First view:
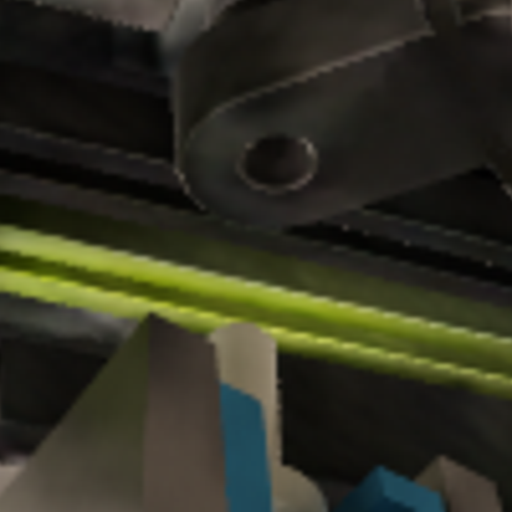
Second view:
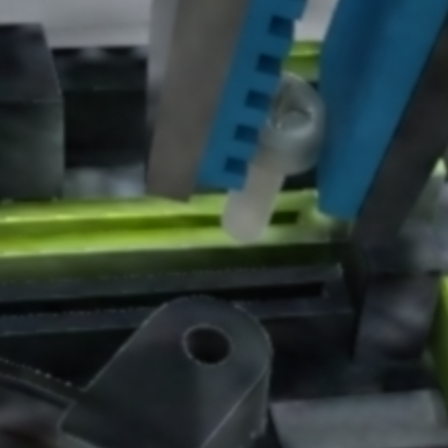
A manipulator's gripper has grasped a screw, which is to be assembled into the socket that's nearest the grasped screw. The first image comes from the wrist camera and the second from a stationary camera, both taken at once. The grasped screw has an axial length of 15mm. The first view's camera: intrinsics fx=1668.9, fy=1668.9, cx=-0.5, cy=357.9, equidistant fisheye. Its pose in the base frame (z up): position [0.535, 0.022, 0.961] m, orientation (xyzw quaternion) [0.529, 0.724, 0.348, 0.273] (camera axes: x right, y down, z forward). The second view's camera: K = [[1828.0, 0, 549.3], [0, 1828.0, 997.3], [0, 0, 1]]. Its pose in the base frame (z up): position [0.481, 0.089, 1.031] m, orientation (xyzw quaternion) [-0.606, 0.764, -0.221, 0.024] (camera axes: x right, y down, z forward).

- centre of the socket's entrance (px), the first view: x=278, y=164
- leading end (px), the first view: x=239, y=344
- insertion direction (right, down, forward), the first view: [0.03, -0.79, 0.61]
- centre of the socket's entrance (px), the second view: x=207, y=344
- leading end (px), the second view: x=242, y=226
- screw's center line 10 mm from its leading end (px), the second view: x=267, y=149
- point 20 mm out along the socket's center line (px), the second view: x=222, y=179
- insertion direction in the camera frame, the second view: [-0.23, 0.37, 0.90]
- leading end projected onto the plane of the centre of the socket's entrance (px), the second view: x=231, y=327
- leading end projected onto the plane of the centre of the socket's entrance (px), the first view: x=225, y=173
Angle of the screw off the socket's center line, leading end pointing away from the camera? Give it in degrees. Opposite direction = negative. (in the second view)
5
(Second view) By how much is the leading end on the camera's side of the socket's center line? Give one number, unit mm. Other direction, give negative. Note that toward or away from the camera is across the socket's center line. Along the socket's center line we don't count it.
-2.5
